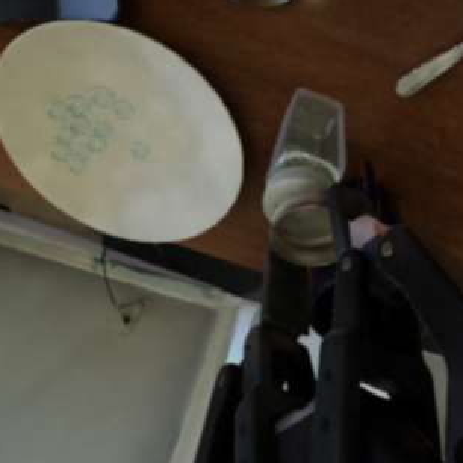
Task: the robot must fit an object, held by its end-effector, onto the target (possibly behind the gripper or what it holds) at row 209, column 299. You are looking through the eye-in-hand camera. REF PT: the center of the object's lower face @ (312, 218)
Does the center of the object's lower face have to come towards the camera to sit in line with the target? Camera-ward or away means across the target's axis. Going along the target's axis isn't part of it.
No

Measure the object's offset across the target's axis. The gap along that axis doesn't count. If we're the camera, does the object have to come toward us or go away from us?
away from us

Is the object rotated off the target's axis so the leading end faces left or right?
Left

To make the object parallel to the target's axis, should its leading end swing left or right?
Right
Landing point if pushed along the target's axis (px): (313, 209)
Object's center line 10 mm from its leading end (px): (315, 235)
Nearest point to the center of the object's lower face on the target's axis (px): (298, 219)
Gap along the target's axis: 6 mm

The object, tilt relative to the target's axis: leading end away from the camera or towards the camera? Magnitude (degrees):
2.1° towards
